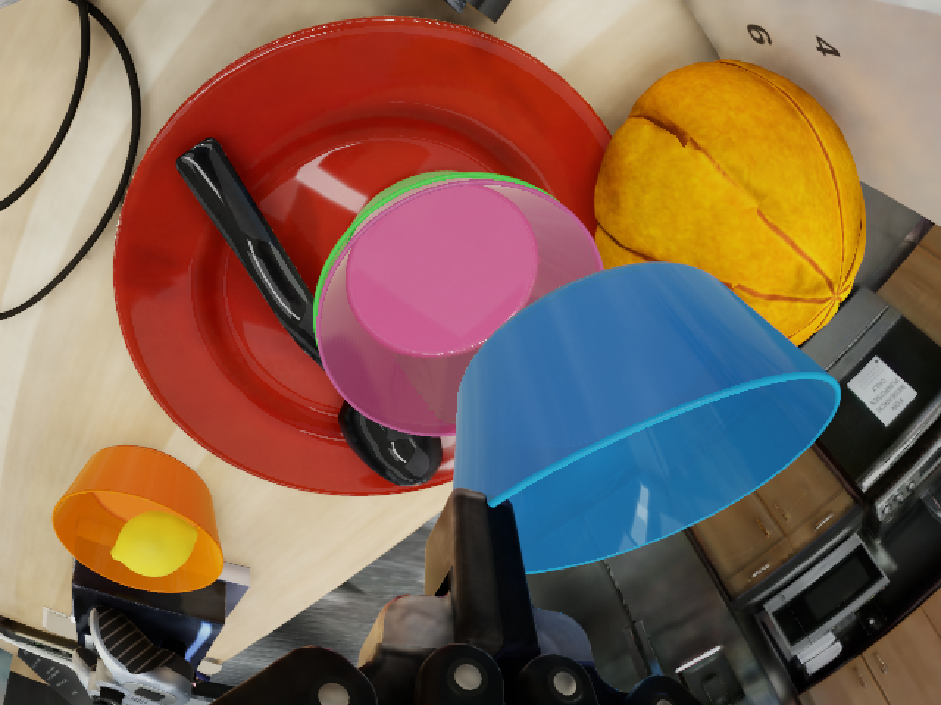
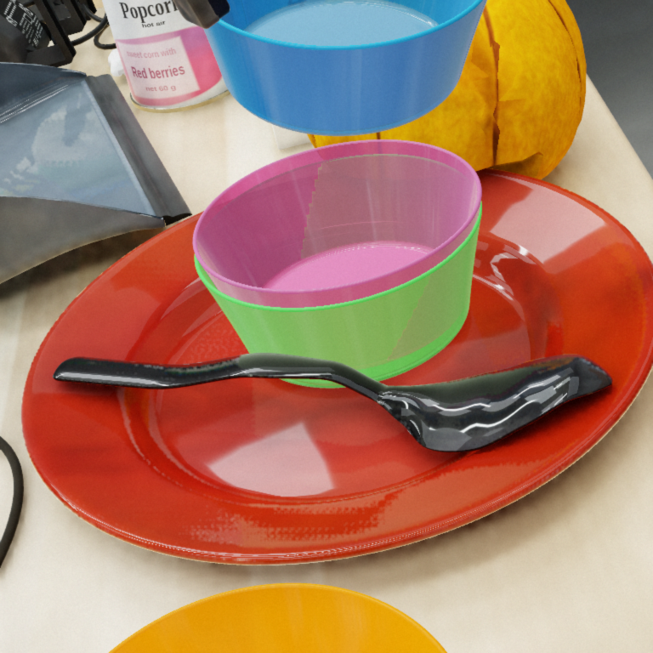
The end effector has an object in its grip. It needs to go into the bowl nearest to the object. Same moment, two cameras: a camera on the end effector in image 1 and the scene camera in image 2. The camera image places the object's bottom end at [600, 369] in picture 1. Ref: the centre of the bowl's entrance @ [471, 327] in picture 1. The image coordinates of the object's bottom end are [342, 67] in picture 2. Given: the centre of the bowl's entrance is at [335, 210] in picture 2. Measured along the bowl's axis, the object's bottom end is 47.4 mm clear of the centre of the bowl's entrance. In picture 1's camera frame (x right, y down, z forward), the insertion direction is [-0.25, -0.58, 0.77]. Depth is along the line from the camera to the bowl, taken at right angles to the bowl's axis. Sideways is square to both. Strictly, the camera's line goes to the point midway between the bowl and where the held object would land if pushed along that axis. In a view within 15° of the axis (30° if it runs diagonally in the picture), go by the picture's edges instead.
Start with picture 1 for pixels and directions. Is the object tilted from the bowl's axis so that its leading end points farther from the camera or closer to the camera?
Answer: closer

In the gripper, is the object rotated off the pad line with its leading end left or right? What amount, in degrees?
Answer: 17 degrees left

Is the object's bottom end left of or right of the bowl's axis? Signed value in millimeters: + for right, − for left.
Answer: 32

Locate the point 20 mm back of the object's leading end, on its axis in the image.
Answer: [623, 420]

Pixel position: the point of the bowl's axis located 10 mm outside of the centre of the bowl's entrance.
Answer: [477, 341]

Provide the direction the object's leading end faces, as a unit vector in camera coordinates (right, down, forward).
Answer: [-0.21, -0.77, 0.61]

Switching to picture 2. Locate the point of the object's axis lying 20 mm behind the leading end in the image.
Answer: [341, 24]

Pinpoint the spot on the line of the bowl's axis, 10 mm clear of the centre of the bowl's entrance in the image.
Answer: [330, 189]

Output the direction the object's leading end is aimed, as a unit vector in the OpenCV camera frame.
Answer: [0.03, 0.70, 0.71]

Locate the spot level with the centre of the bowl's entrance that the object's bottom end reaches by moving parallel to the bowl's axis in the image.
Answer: [364, 169]

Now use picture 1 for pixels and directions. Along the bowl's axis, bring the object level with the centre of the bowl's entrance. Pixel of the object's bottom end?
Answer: [547, 297]
